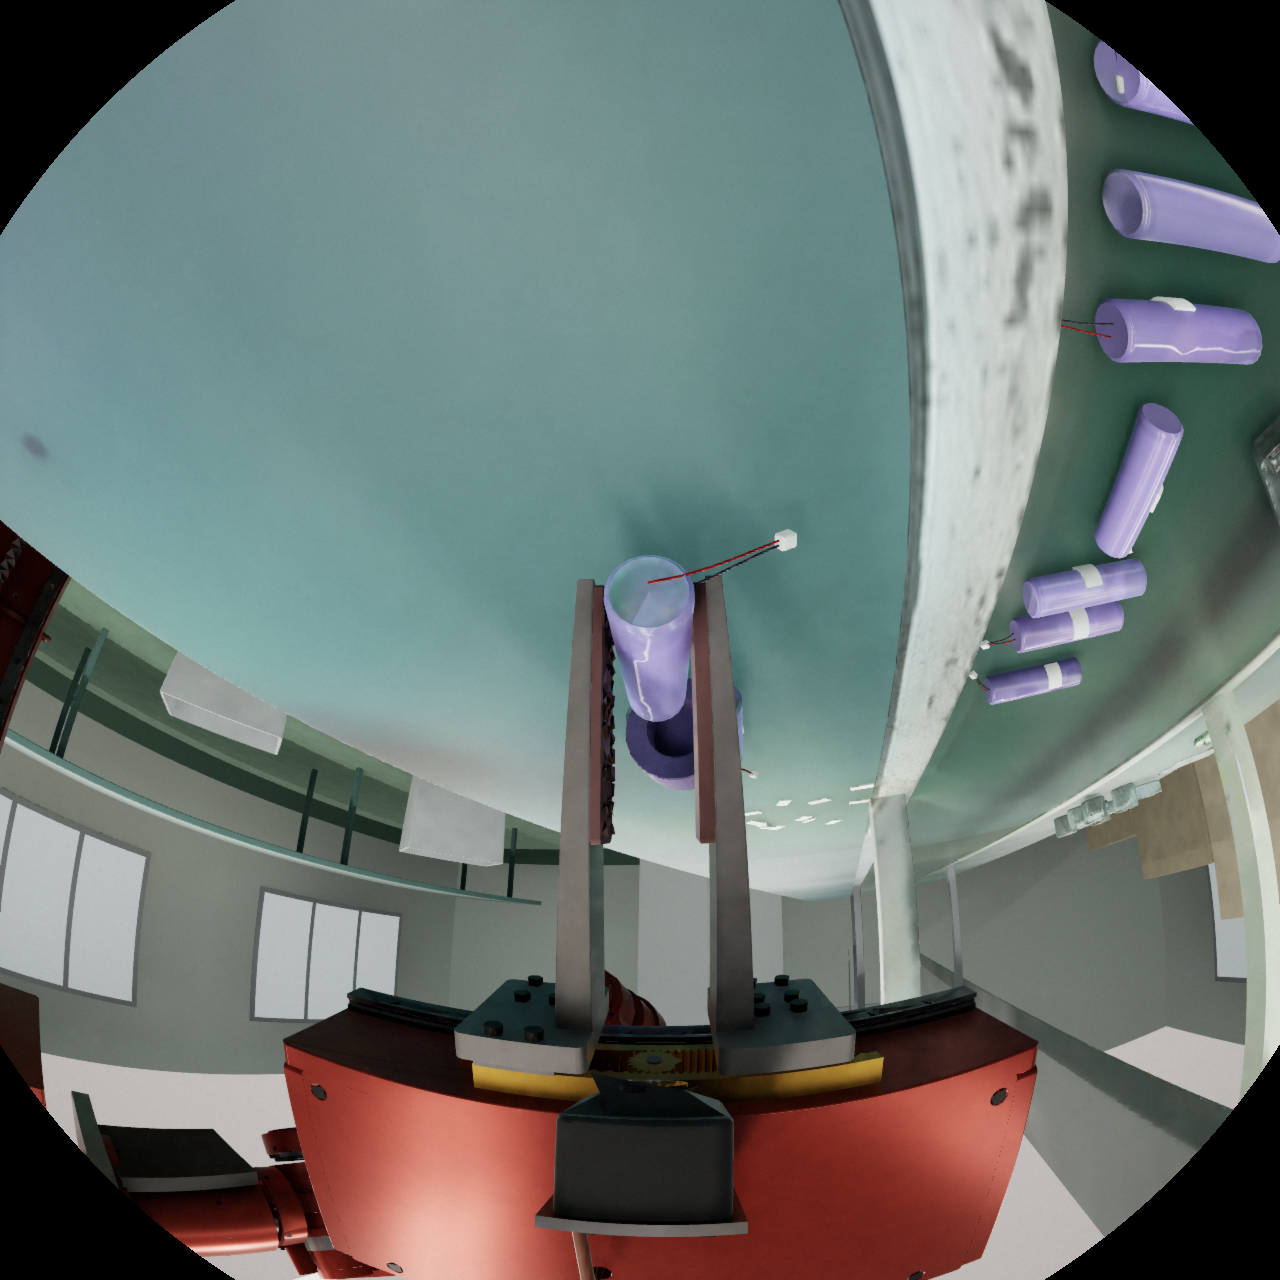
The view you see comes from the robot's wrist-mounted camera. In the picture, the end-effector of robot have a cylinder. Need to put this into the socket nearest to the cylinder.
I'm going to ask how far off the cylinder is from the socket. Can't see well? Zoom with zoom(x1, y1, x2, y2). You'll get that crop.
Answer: zoom(480, 570, 770, 860)
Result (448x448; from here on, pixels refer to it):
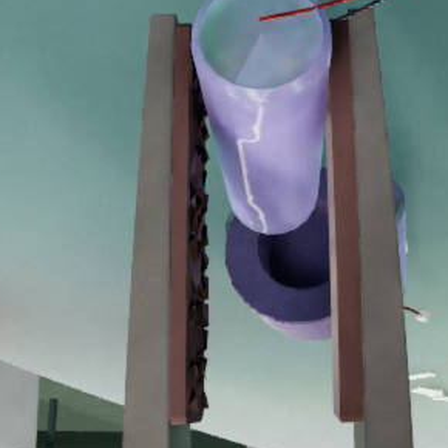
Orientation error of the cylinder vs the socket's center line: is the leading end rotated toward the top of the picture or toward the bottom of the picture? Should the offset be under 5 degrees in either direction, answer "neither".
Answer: up
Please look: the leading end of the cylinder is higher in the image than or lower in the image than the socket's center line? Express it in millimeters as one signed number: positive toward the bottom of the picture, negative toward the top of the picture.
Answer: 0
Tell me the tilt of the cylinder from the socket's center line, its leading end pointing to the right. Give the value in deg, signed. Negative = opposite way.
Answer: -14
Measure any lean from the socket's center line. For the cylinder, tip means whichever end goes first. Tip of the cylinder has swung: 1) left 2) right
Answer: 1
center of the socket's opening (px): (304, 241)
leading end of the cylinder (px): (273, 192)
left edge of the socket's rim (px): (257, 247)
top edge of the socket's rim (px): (303, 197)
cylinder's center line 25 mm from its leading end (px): (270, 149)
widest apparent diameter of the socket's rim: 99 px
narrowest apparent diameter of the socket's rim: 89 px
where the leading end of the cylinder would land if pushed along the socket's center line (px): (304, 240)
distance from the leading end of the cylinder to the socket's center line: 0 mm
